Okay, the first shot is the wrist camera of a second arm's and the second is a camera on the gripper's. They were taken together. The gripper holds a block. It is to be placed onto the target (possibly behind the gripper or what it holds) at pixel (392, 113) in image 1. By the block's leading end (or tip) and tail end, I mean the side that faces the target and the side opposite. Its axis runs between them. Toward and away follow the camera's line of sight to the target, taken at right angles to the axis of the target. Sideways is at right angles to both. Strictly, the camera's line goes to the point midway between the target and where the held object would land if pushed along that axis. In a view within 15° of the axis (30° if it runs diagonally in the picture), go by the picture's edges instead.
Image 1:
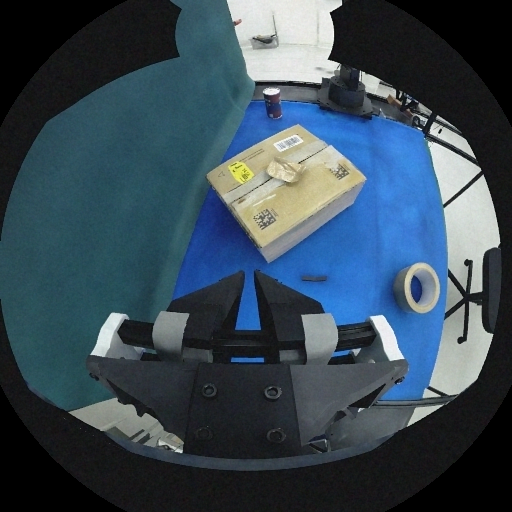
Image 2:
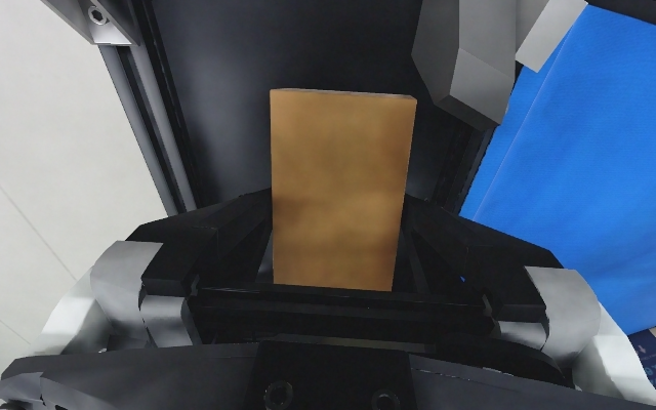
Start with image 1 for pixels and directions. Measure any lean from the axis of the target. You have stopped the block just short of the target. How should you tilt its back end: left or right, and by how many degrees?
Left, 16°
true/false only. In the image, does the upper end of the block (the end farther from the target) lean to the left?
false
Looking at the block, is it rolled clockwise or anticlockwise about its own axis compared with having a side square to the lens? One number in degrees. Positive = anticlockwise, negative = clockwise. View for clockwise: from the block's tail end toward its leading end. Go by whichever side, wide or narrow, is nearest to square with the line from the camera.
+27
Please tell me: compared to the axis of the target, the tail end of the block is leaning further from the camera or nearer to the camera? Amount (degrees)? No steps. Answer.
16° further
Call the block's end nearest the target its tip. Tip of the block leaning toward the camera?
Yes
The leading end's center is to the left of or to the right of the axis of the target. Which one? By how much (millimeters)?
16.0 mm right
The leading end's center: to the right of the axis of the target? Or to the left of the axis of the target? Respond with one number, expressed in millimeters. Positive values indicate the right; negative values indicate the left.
+16.0
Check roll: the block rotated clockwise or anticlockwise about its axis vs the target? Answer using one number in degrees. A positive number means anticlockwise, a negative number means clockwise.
-1
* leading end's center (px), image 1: (398, 109)
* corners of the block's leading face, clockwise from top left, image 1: (386, 98), (405, 113), (409, 120), (390, 104)
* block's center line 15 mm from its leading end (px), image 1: (400, 106)
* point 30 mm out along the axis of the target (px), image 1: (394, 108)
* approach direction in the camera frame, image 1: [0.16, 0.25, 0.95]
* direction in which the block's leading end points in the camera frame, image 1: [-0.22, 0.29, 0.93]
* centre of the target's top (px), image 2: (324, 175)
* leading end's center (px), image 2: (341, 190)
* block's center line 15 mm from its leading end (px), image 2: (341, 199)
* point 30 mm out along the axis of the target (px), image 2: (327, 205)
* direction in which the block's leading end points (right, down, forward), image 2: [0.05, -0.35, 0.94]
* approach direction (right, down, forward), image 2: [-0.08, -0.66, 0.74]
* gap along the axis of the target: 34.0 mm
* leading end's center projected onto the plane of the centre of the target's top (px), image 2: (335, 157)
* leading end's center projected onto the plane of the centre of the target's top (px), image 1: (395, 115)
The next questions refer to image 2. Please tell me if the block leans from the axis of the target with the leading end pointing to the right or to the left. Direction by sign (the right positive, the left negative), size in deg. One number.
+4
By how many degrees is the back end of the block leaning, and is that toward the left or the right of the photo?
4°, toward the left.
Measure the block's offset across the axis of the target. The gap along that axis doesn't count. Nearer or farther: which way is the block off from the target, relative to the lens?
Nearer
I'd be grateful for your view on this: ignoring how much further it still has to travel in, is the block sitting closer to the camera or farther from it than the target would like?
closer
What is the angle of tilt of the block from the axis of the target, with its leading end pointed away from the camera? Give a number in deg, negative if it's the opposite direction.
+22
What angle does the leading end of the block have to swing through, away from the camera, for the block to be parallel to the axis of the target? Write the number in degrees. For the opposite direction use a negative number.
-22
